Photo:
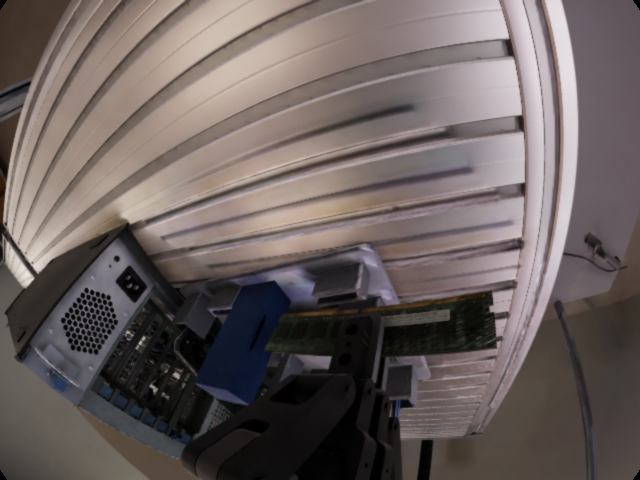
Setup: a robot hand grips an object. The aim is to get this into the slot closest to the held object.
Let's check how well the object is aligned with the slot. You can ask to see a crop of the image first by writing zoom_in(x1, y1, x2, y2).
zoom_in(160, 200, 430, 470)
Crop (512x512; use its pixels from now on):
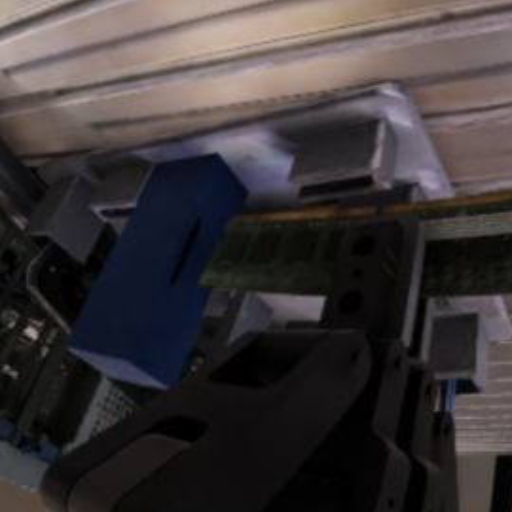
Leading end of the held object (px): (215, 250)
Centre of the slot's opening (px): (186, 250)
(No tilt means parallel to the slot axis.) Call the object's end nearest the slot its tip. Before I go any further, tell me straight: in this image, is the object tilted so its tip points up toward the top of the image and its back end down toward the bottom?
Yes
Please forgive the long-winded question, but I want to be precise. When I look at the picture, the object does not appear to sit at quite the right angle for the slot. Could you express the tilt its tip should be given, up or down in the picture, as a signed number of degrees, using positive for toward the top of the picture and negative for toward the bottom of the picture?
-2.9°
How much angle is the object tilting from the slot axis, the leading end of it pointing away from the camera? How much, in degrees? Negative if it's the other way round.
6.9
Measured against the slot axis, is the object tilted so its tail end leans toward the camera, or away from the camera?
Toward
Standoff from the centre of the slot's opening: 14.1 mm
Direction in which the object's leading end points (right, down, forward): [-0.81, 0.21, 0.55]
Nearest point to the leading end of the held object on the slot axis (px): (215, 249)
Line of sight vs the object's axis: 44.3°
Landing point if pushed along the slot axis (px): (186, 251)
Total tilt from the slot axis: 7.5°
